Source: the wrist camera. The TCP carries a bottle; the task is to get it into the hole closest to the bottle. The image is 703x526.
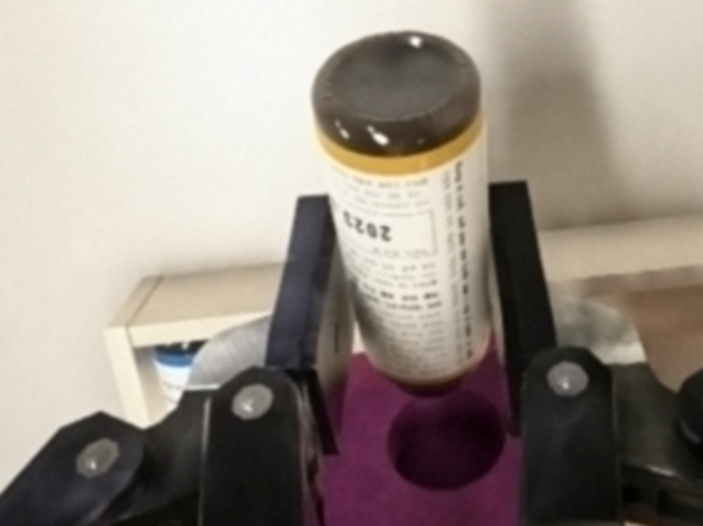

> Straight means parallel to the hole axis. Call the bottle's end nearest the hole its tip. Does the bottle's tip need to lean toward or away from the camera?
It needs to lean toward the camera.
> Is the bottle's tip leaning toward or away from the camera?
It's leaning away from the camera.
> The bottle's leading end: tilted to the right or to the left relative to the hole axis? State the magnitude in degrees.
2° left
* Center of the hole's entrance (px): (445, 436)
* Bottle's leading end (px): (429, 360)
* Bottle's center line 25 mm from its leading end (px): (419, 280)
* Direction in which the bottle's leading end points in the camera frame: [0.05, 0.71, 0.70]
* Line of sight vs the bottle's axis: 32°
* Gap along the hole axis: 23.2 mm
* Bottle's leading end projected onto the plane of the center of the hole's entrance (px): (445, 436)
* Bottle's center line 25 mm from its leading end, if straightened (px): (409, 262)
